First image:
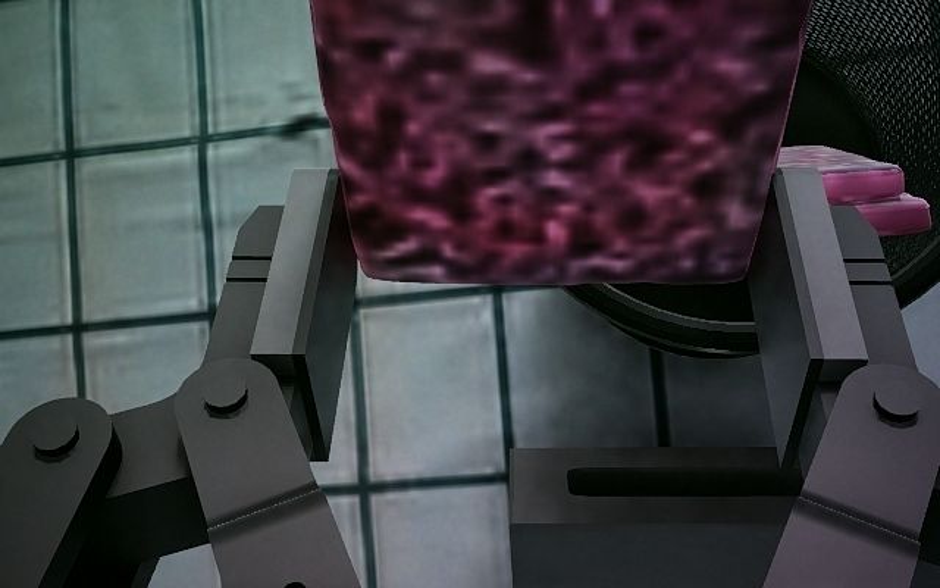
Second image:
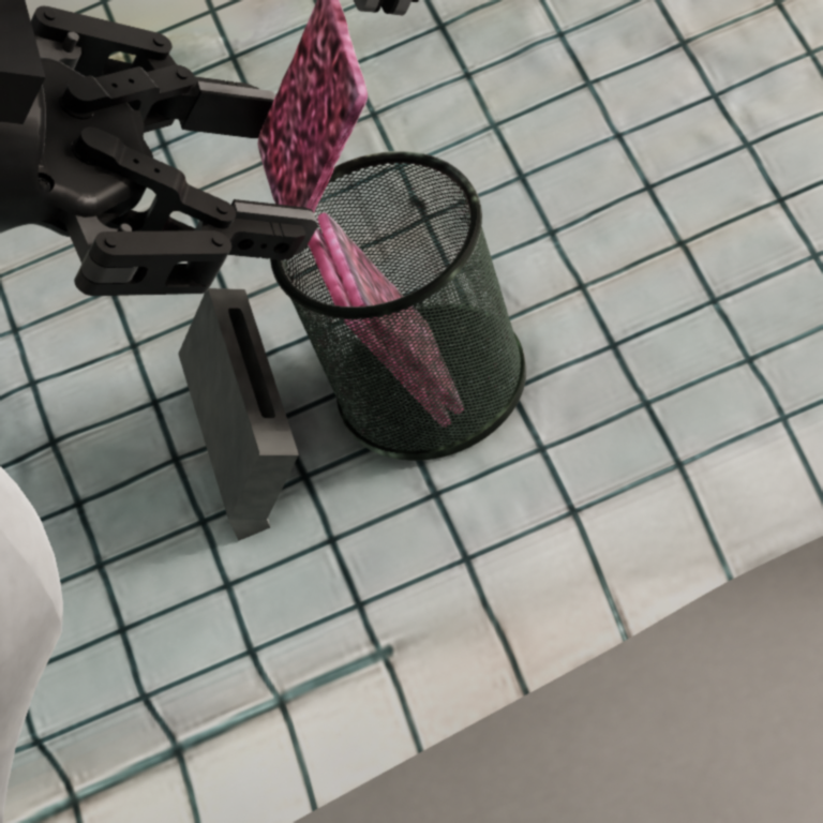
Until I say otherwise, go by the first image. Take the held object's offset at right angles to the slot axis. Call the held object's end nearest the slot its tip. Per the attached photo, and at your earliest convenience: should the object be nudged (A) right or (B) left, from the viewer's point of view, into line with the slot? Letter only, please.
A
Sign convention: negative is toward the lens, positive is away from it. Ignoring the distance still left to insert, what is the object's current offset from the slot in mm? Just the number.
-7.3
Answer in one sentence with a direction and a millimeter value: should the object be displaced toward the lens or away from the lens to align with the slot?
It should be displaced 7.3 mm away from the lens.
